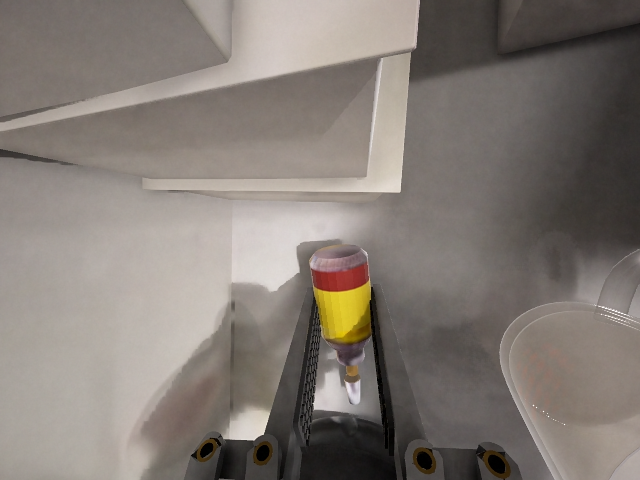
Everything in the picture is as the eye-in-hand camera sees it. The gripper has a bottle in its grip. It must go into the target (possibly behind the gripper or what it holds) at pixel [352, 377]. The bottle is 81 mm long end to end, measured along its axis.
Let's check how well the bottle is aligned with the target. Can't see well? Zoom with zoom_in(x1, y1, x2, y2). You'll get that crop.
zoom_in(320, 300, 420, 400)
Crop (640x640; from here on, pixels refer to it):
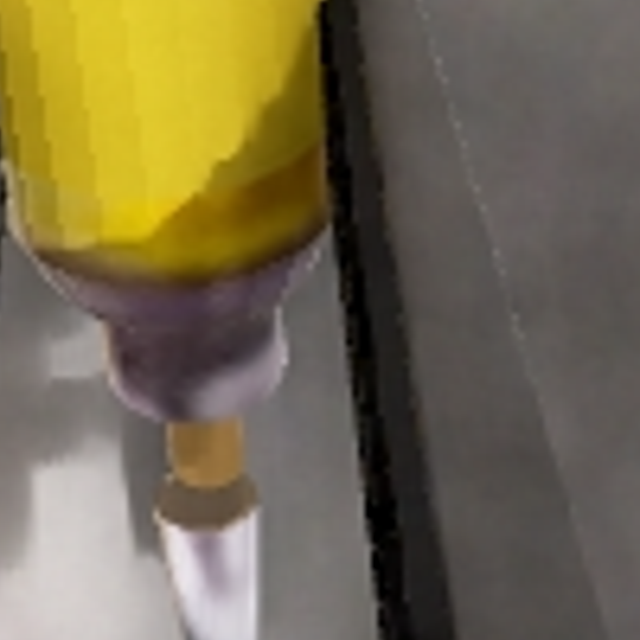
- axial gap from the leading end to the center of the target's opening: 7.1 mm

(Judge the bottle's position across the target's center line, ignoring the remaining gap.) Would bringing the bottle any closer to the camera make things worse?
Yes

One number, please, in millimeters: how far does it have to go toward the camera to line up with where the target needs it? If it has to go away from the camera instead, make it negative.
-4.4 mm
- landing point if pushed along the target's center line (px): (215, 525)

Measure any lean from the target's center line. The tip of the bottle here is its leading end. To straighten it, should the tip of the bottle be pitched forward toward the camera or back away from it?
The tip should be pitched forward toward the camera.

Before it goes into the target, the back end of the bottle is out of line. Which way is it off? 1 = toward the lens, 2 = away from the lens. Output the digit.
1

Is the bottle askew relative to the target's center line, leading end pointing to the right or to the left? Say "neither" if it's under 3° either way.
neither

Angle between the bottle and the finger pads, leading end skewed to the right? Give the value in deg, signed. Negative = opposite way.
2
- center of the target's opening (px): (205, 497)
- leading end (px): (208, 459)
